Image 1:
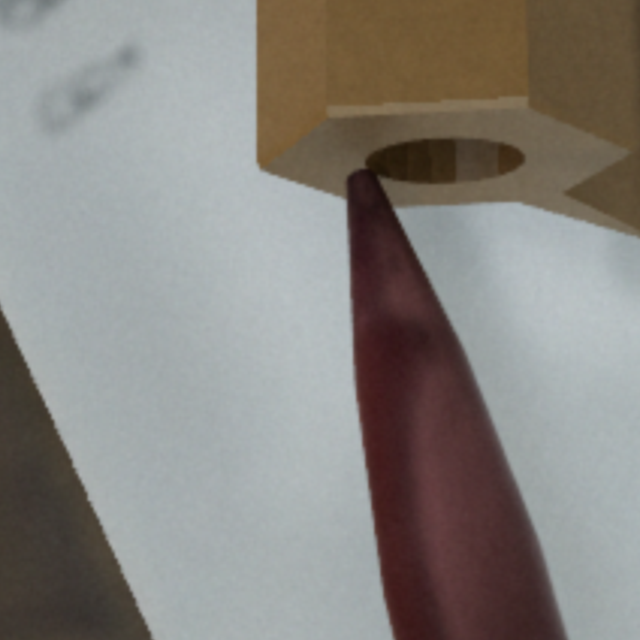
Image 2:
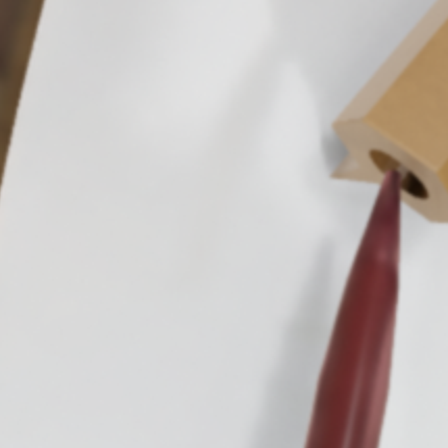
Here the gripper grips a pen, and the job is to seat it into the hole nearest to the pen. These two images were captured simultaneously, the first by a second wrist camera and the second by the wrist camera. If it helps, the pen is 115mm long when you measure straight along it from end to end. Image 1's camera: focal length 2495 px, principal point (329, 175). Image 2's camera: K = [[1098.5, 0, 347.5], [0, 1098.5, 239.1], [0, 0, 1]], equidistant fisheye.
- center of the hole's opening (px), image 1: (444, 161)
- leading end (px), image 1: (359, 173)
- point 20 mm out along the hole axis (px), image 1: (451, 470)
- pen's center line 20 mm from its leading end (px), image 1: (425, 426)
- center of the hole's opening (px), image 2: (398, 174)
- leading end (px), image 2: (394, 169)
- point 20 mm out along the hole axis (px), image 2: (309, 284)
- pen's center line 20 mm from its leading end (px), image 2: (367, 312)
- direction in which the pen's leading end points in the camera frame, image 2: [0.19, -0.94, 0.27]
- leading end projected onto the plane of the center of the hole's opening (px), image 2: (401, 160)
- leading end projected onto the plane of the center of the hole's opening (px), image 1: (359, 150)

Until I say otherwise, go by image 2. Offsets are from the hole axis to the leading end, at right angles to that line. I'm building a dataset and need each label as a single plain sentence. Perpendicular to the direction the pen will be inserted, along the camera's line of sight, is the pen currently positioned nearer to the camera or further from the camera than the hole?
It is positioned nearer to the camera.

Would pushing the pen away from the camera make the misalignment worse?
No

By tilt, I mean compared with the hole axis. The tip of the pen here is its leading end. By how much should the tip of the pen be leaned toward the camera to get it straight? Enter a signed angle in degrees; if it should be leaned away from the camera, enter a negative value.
6°

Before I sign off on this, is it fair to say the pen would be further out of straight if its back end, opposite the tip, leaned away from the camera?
No

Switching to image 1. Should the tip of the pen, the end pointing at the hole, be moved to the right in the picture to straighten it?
Yes

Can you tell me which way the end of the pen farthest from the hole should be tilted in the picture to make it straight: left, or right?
Left
